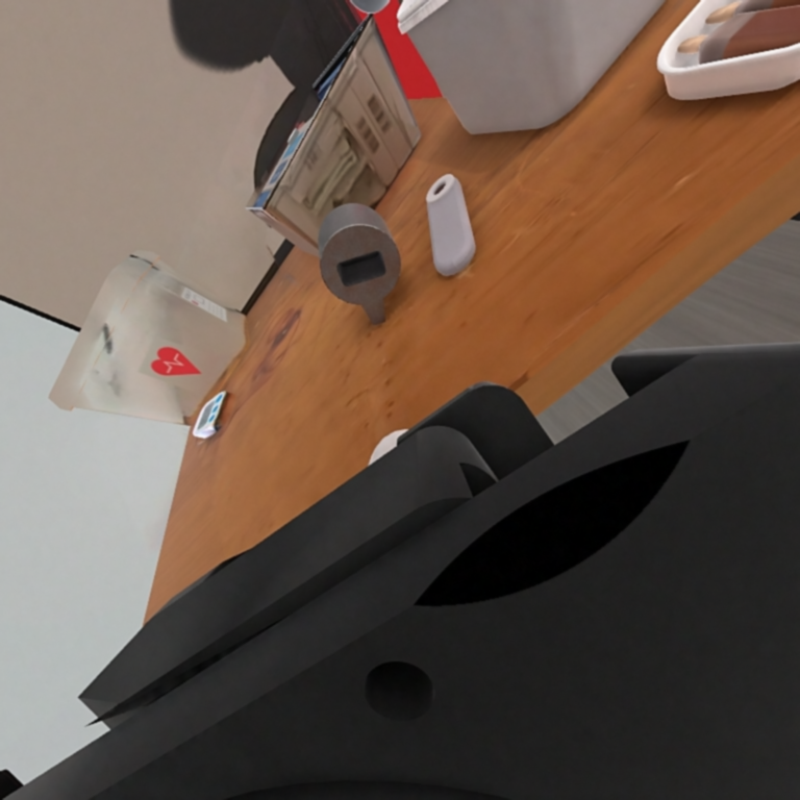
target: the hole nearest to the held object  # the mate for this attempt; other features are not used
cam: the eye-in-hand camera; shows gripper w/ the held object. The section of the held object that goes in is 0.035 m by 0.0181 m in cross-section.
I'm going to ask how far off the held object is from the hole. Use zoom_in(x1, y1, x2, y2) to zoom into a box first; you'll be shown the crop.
zoom_in(200, 220, 520, 540)
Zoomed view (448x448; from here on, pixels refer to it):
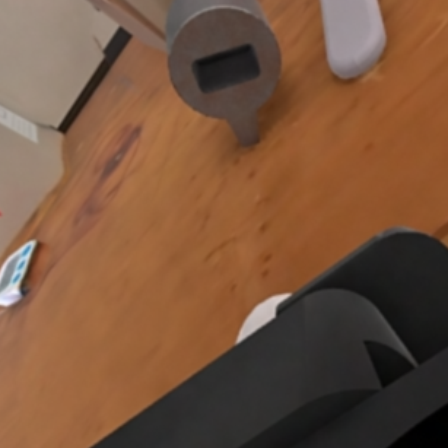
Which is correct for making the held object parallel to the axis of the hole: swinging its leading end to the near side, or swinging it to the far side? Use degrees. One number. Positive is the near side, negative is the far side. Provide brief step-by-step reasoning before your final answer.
If it were straight, the held object would be seen about 61° from end-on
It's seen about 73° from end-on
Its rear end leans 73 - 61 = 12° to the far side, so its leading end points to the near side
Final answer: -12
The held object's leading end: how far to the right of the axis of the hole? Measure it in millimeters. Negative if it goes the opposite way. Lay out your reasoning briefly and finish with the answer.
Leading end at (265, 305), hole at (226, 69)
Gap along the axis ≈ 155.7 mm
Pushed straight in, it lands at (214, 73)
Its miss has a component of 13.3 px left
Scale that way ≈ 1.73 px/mm
Offset = 13.3 / 1.73 = 7.7 mm
Final answer: -7.7
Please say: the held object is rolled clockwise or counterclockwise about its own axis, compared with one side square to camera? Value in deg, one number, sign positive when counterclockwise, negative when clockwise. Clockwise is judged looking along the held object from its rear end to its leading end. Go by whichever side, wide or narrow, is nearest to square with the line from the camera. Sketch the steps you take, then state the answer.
Across its leading end, its midline runs from (248, 312) to (282, 298)
Square to the camera, that would run from (247, 315) to (282, 295)
So it's rolled about 27° clockwise
Final answer: -27
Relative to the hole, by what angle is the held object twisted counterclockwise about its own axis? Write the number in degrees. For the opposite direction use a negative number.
-27
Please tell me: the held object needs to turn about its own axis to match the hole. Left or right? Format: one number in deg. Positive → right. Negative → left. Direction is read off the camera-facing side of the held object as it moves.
-27
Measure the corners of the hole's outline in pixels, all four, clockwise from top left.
(188, 62), (253, 41), (262, 76), (202, 95)
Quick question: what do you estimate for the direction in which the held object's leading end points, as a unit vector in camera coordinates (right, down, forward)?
[-0.49, -0.78, 0.38]
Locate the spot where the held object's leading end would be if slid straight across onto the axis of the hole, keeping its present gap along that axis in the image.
(287, 298)
